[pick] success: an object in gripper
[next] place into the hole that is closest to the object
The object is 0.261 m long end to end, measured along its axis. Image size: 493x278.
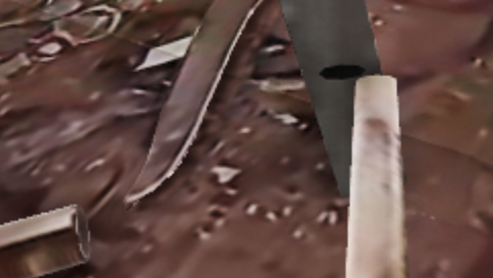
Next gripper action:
Swing the object's tail end 5.5 degrees to the right and 17.1 degrees away from the viewer, pivoting on its leading end. Shift the object 11.3 mm to the left and 1.3 mm away from the viewer. Then slide it straight in.
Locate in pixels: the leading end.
[375, 80]
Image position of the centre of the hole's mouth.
[342, 72]
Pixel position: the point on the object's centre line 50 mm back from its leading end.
[376, 160]
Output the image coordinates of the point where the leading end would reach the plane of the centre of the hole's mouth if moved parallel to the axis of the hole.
[372, 64]
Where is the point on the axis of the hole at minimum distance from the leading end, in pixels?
[344, 88]
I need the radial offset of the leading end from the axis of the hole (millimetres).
11.4 mm
